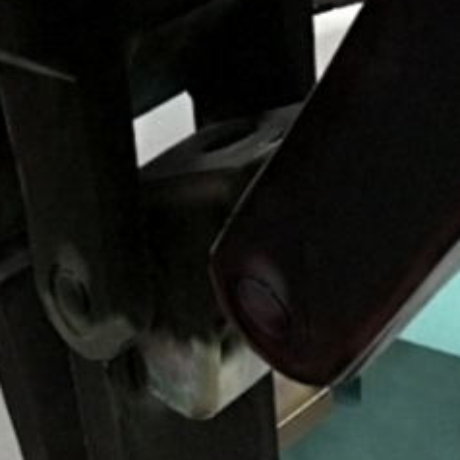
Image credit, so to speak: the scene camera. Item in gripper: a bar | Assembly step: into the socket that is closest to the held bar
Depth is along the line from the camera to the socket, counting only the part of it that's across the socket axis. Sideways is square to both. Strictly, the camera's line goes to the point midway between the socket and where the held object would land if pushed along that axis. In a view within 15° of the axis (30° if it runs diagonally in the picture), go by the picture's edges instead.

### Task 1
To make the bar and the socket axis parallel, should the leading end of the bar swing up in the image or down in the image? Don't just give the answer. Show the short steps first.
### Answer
Leading end at (307, 386)
10 mm back along its center line: (258, 424)
If it were straight, that would be at (258, 416)
The difference has a component of 6.3 px down in the image
At about 7.67 px/mm, that's 6.3 / 7.67 = 0.8 mm
Its rear end leans asin(0.8 / 10) = 5° that way, so its leading end points up in the image
=> Down

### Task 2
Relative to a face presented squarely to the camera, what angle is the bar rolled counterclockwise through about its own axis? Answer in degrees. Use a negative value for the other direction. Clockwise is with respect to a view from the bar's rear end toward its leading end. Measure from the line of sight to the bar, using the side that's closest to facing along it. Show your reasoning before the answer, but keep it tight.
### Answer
Across its leading end, its midline runs from (282, 372) to (333, 401)
Square to the camera, that would run from (287, 360) to (328, 413)
So it's rolled about 36° counterclockwise
=> 36

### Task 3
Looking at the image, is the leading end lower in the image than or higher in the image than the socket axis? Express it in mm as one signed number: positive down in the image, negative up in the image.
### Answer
-1.0

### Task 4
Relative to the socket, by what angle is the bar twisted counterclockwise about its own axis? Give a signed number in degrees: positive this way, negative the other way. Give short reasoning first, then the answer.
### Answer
Across its leading end, its midline runs from (282, 372) to (333, 401)
Matched to the socket, that would run from (282, 377) to (333, 396)
So it's rolled about 11° clockwise
=> -11

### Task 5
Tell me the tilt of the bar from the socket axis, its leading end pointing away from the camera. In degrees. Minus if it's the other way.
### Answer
-6

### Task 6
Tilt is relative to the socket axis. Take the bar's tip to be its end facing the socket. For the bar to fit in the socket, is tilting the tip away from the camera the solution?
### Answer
Yes

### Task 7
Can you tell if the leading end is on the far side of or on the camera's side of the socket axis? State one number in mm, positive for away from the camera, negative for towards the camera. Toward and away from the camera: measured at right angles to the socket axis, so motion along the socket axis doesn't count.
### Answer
-1.3

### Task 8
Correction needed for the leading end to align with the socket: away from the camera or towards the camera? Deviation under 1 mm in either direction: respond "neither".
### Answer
Away
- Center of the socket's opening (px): (330, 381)
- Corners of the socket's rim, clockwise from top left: (301, 351), (360, 371), (361, 411), (302, 390)
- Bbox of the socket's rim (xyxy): [301, 351, 361, 411]
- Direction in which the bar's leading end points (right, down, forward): [0.73, -0.48, 0.49]
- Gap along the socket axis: 5.5 mm
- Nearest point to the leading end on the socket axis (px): (305, 396)
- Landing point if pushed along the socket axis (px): (332, 371)
